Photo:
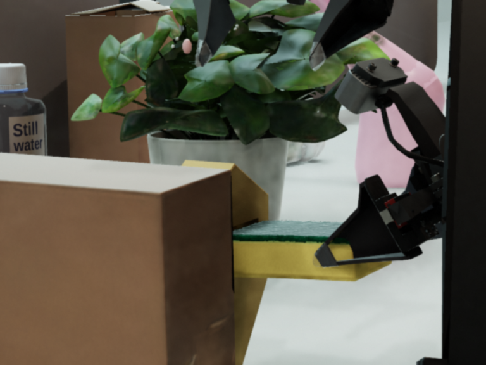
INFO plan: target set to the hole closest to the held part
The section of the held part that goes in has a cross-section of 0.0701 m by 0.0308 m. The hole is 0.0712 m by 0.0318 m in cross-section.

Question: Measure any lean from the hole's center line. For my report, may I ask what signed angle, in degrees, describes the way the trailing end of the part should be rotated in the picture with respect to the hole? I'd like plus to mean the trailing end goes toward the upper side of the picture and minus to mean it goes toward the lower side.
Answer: -4°

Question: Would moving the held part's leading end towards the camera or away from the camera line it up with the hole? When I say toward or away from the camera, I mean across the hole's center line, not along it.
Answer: towards

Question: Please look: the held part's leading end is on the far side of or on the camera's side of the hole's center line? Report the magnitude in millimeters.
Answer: 4 mm to the far side

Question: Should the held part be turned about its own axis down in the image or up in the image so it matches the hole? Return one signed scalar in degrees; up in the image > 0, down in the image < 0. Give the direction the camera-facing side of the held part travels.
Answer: -1
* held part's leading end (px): (242, 246)
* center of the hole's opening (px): (235, 247)
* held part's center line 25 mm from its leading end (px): (273, 247)
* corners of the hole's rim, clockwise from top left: (211, 234), (258, 217), (258, 259), (211, 278)
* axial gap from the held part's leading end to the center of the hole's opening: 4 mm
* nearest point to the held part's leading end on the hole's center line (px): (240, 247)
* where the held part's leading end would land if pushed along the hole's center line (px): (238, 246)
